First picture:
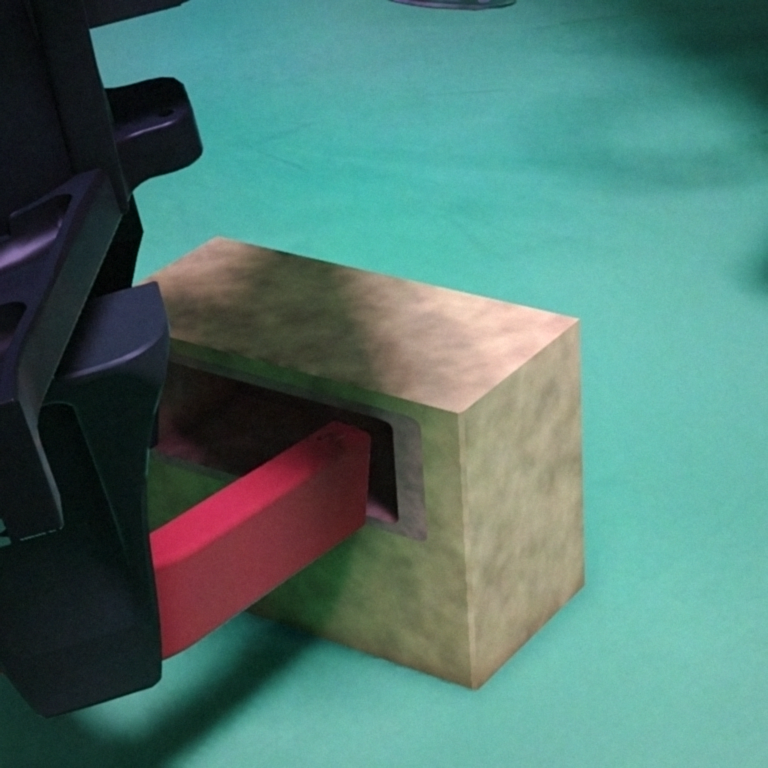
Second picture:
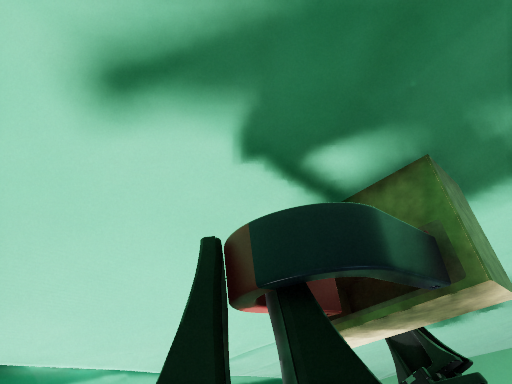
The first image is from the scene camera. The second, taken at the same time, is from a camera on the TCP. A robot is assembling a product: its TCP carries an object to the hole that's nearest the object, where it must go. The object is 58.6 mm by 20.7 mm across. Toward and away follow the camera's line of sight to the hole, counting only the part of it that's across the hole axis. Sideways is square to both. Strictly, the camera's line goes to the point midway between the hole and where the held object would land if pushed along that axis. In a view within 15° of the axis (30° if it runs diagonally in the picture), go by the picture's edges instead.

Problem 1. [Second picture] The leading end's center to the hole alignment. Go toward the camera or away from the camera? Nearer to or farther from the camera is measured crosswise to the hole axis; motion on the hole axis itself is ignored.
away
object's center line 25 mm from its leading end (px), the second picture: [348, 273]
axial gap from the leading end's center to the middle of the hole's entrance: 3.5 mm
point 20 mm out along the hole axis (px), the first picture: [202, 483]
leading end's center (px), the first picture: [243, 432]
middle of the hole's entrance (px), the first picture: [267, 437]
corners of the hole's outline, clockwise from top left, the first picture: [141, 353], [392, 422], [399, 524], [154, 450]
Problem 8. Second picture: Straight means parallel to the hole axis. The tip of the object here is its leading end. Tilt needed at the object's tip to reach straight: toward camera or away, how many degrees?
Toward, 3°
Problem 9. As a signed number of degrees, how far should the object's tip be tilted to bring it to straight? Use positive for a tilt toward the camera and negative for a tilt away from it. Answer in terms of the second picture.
+3°
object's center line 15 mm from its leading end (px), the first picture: [195, 461]
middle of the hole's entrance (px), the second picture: [373, 278]
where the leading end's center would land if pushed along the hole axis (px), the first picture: [254, 424]
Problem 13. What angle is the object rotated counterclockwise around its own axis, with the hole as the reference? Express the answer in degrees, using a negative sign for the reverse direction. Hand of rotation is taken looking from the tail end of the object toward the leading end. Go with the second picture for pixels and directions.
-5
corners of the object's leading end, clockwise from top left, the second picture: [317, 274], [435, 235], [453, 285], [326, 317]
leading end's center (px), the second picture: [377, 279]
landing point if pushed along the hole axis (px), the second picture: [380, 280]
